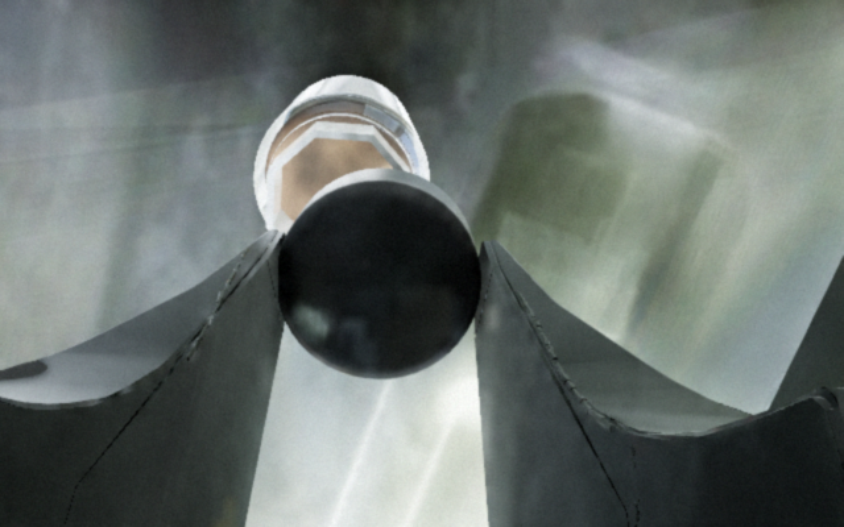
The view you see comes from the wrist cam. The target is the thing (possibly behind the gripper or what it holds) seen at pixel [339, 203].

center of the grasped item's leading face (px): (382, 260)
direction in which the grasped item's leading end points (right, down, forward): [-0.01, -0.22, 0.97]
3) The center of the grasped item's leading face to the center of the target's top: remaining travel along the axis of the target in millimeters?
Unclear when looking along the axis: roughly 0 to 11 mm. A look from the side would settle it.
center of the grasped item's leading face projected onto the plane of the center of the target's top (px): (381, 249)
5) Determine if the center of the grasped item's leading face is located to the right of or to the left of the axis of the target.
right
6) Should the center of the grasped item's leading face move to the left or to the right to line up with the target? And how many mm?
left, 8.3 mm
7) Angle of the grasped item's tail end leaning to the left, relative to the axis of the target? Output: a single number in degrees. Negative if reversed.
4
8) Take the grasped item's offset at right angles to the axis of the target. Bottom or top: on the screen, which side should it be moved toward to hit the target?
top
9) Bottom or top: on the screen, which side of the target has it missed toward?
bottom
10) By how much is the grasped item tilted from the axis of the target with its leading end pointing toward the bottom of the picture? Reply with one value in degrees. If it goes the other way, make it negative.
4
